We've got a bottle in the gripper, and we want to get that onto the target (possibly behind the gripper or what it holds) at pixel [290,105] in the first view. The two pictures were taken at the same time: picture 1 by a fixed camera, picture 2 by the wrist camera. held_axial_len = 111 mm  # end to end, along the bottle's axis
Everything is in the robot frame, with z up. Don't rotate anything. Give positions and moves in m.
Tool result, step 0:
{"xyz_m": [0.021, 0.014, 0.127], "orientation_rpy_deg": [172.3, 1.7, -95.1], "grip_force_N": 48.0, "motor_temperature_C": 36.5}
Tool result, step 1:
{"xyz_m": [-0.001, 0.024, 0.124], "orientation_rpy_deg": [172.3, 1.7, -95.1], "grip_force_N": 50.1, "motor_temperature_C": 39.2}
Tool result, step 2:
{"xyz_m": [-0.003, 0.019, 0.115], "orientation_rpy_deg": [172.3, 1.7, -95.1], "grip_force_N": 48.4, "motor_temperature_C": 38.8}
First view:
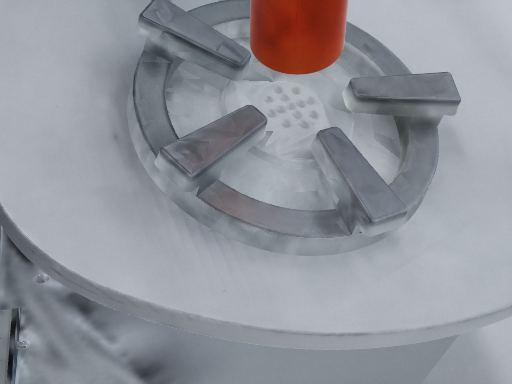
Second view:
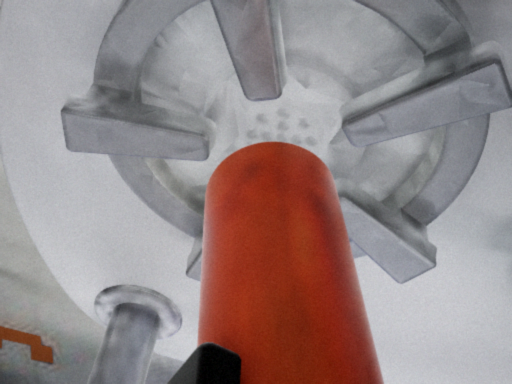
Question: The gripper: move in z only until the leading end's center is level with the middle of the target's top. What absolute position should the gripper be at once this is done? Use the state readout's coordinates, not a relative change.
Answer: [-0.003, 0.019, 0.076]
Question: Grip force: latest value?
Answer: 48.4 N
